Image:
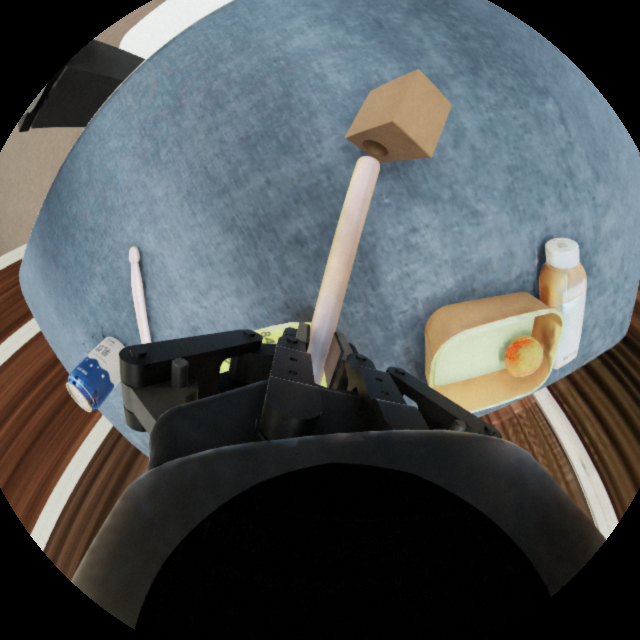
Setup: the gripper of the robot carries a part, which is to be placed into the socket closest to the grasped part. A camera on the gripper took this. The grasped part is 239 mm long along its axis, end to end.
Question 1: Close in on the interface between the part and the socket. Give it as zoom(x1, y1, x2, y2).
zoom(330, 120, 450, 240)
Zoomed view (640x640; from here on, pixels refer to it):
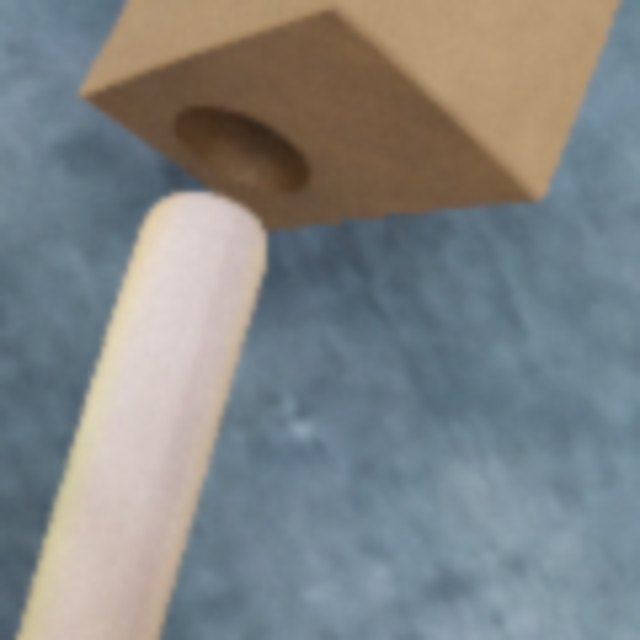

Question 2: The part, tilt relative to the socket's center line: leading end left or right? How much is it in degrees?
left, 8°

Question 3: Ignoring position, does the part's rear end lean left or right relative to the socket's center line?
right

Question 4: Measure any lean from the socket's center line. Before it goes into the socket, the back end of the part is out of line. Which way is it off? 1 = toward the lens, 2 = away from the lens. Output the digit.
1

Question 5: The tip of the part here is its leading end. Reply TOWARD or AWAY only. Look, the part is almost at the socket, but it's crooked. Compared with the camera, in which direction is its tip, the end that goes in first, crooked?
AWAY

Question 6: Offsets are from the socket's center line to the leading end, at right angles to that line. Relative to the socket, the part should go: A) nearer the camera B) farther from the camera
A

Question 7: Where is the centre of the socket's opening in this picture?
[242, 150]

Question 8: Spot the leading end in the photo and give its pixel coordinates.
[213, 213]

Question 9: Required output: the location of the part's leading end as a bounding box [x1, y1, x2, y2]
[160, 183, 266, 241]

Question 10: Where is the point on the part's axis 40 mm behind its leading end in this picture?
[132, 503]

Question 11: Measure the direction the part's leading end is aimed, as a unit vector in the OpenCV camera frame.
[0.27, -0.95, -0.14]

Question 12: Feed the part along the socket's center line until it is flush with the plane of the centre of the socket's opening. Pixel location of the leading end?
[237, 161]
